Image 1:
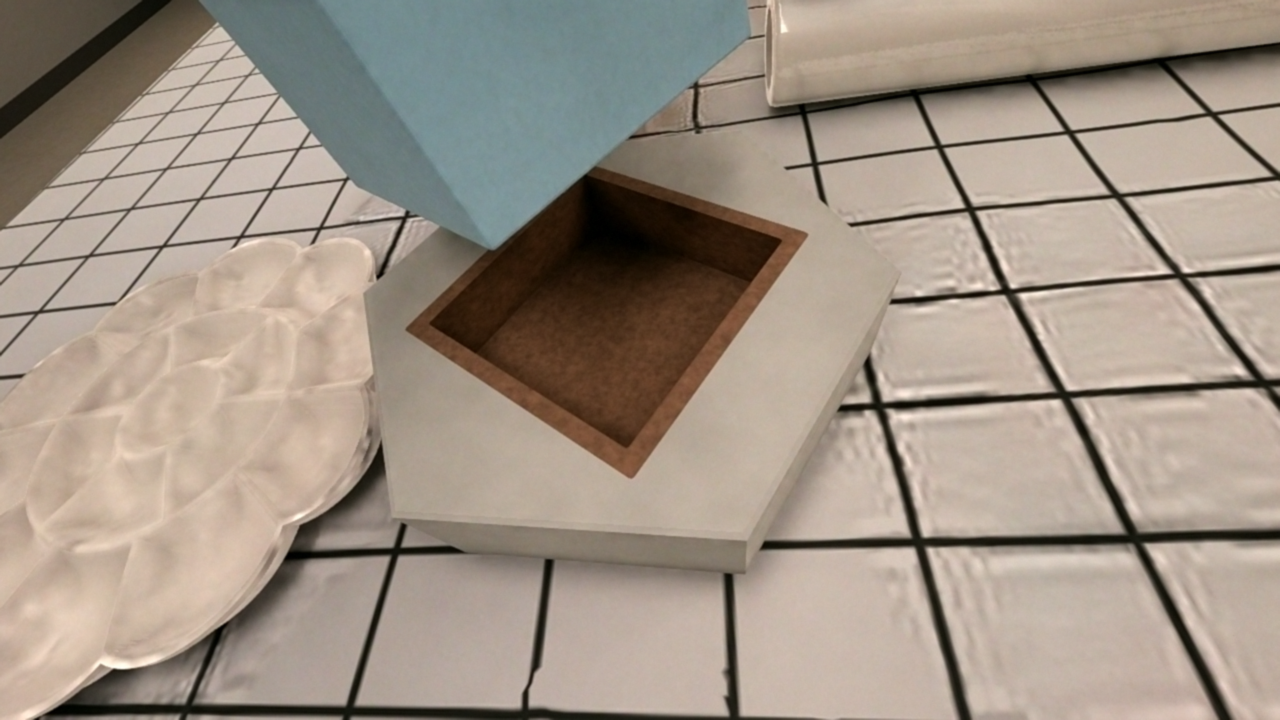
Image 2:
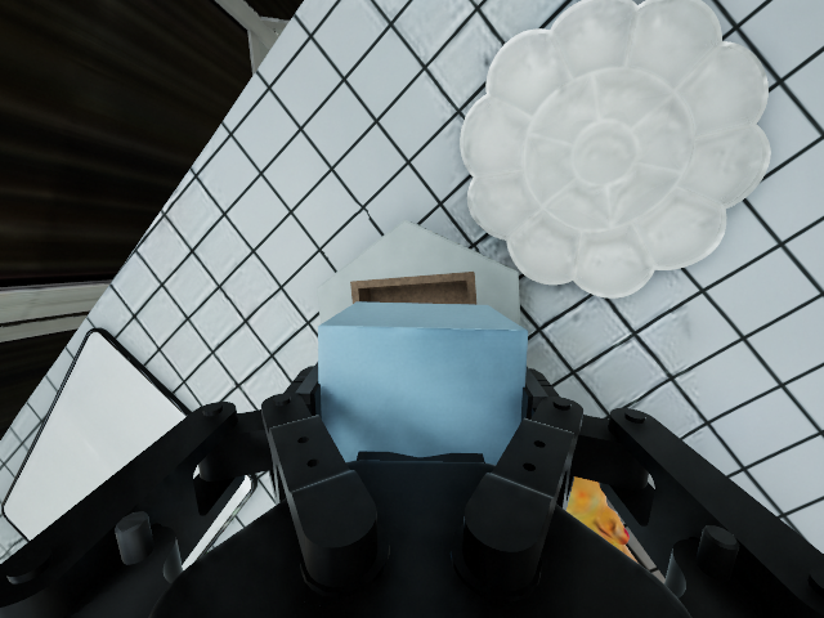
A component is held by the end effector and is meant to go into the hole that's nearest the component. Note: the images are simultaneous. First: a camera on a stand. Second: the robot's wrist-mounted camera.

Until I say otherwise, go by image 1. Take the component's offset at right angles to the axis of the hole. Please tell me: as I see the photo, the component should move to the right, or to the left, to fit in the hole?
To the right
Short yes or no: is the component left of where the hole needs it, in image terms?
Yes
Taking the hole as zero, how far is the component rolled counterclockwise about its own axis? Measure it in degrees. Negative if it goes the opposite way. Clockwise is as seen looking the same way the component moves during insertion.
-6
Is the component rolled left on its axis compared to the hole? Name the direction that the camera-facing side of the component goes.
Yes
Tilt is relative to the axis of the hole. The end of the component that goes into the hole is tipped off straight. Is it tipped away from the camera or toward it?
toward
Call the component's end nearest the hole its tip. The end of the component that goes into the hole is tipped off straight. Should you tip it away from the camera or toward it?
away
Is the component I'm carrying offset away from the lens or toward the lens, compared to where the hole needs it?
It's offset away from the lens.
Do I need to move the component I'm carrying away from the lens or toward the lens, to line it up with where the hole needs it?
I need to move it toward the lens.
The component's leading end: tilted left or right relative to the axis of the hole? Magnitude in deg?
7° right
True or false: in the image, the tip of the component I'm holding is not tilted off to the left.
True
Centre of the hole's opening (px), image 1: x=601, y=282
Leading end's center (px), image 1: x=534, y=121
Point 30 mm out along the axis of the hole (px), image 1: x=571, y=196
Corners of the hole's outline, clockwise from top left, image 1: x=427, y=323, x=584, y=173, x=783, y=239, x=628, y=449
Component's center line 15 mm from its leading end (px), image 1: x=499, y=51
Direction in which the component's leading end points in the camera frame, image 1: [0.33, 0.62, 0.71]
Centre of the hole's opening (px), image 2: x=415, y=339
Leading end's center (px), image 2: x=420, y=367
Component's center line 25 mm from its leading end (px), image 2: x=420, y=382
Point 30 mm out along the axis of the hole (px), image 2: x=403, y=350
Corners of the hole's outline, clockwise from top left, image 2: x=357, y=288, x=467, y=280, x=474, y=391, x=368, y=391
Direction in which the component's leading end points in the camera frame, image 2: [0.02, -0.13, 0.99]
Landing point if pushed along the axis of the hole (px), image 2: x=433, y=347
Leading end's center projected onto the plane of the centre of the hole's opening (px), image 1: x=583, y=254
